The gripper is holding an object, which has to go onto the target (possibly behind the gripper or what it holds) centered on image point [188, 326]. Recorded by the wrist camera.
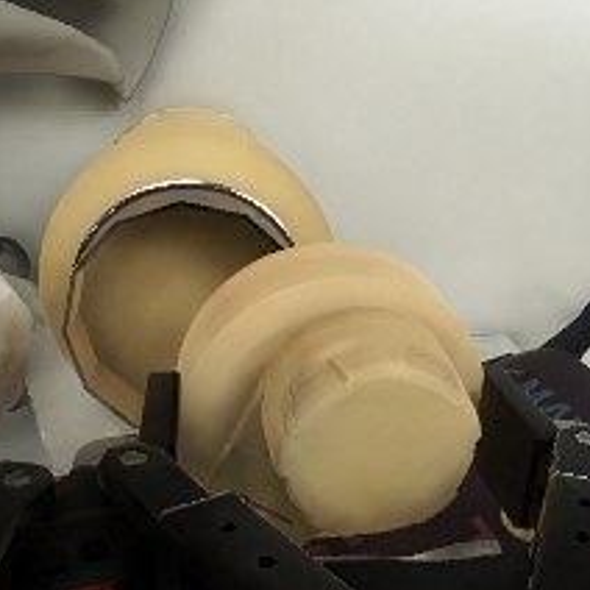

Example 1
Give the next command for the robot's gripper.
Tilt the object's tail end 9 deg to the near side, pivoting on its leading end. Move the object 29.0 mm left and 15.7 mm to the near side. Then slide it straight on.
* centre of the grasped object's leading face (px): (320, 376)
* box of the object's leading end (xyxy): [176, 241, 456, 487]
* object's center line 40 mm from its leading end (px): (354, 482)
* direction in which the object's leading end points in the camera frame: [-0.02, -0.46, 0.89]
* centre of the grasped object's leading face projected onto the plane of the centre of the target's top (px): (313, 359)
